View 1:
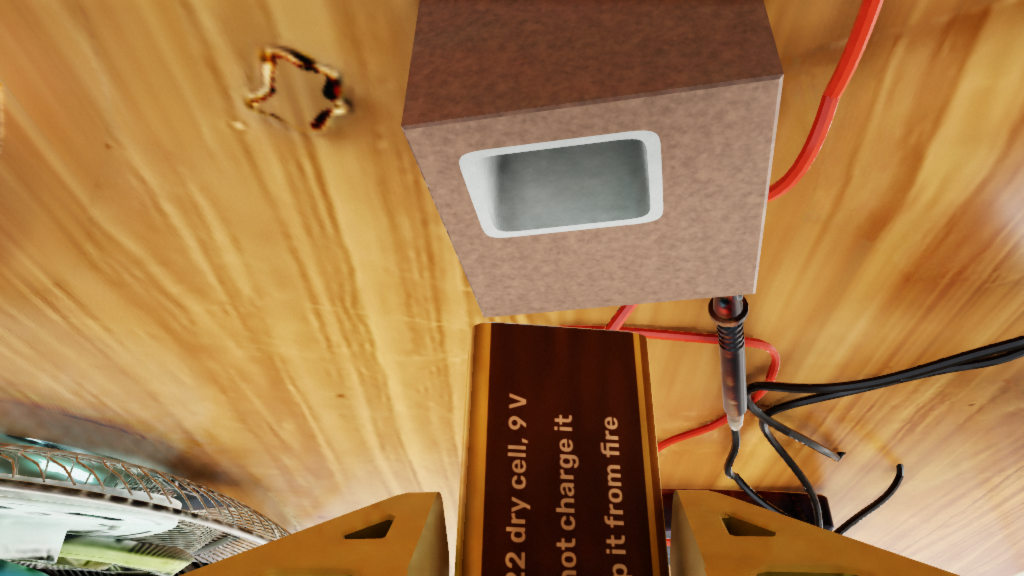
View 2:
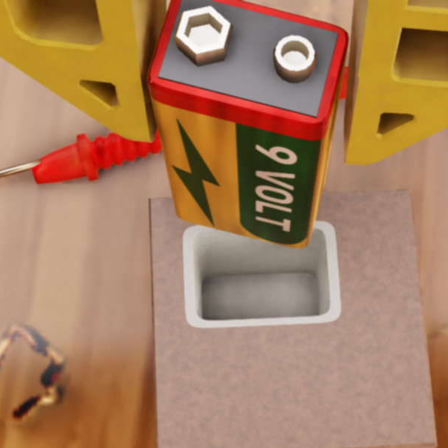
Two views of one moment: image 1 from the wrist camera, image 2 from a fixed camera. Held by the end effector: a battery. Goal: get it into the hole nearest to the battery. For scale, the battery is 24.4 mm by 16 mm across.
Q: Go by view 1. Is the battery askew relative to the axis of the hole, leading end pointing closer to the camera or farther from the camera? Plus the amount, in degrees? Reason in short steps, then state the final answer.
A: If it were straight, the battery would be seen about 61° from end-on
It's seen about 61° from end-on
Its back end leans 61 - 61 = 0°
Answer: 0°

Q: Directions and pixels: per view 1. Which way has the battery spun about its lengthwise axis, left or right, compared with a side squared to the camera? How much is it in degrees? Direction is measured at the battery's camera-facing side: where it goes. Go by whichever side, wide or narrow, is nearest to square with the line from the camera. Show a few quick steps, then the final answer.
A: Across its leading end, its midline runs from [468, 345] to [636, 356]
Square to the camera, that would run from [468, 352] to [638, 350]
So it's rolled about 9° right
Answer: right, 9°

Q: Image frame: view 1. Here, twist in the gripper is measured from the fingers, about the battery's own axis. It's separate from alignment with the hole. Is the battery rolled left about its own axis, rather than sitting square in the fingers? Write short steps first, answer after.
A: Across its leading end, its midline runs from [468, 345] to [636, 356]
Square in the fingers, that would run from [469, 352] to [638, 349]
So it's rolled about 10° right
Answer: no

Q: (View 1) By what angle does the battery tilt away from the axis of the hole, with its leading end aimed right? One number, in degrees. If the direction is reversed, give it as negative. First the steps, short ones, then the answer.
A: Leading end at [553, 351]
30 mm back along its center line: [556, 568]
If it were straight, that would be at [556, 567]
The difference has a component of 0.3 px right
At about 8.25 px/mm, that's 0.3 / 8.25 = 0.0 mm
Its back end leans asin(0.0 / 30) = 0° that way
Answer: 0

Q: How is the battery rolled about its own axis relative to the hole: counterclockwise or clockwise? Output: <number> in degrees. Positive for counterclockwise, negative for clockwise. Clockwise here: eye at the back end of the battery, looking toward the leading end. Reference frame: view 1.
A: -17

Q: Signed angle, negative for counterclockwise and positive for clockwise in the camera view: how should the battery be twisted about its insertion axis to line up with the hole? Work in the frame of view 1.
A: -17°

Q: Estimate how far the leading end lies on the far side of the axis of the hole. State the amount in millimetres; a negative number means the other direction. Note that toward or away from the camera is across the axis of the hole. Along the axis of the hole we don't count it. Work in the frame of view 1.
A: -2.6
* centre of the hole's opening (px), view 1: [564, 189]
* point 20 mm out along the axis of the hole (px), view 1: [567, 285]
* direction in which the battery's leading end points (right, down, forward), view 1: [0.02, -0.83, 0.55]
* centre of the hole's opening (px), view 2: [261, 273]
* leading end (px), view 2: [251, 196]
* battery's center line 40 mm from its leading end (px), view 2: [249, 76]
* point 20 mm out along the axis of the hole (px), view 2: [262, 238]
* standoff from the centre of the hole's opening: 33.3 mm
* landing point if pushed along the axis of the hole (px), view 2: [252, 261]
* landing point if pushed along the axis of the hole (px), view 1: [551, 179]
